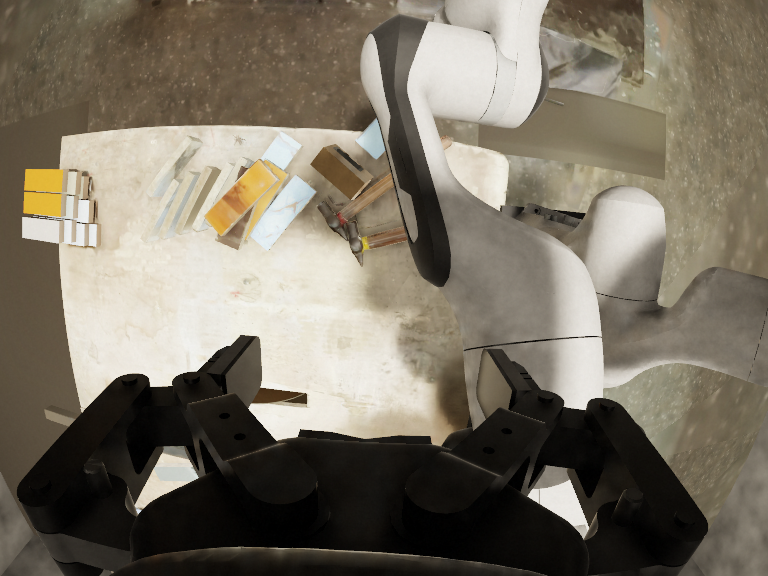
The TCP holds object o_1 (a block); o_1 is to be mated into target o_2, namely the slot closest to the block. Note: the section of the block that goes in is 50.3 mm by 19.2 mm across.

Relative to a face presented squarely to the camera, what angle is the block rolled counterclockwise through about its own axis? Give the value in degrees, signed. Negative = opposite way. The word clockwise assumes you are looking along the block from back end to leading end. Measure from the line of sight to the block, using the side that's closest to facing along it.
-5

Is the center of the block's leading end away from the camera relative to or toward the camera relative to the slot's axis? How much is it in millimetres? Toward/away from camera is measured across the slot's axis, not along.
Hard to tell from this view: probably between 5.0 mm toward and 21.0 mm away. A closer look or another angle would help.

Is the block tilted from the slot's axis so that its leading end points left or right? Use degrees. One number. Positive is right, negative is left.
-3

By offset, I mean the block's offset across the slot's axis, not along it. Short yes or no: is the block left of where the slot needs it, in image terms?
No

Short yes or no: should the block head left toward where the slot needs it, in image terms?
Yes
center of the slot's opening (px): (348, 158)
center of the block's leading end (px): (366, 149)
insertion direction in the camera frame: [-0.64, 0.63, 0.45]
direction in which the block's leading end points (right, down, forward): [-0.67, 0.59, 0.45]
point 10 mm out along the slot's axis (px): (352, 154)
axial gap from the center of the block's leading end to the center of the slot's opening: 32.4 mm
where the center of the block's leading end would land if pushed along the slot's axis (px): (355, 163)
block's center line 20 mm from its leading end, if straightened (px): (373, 141)
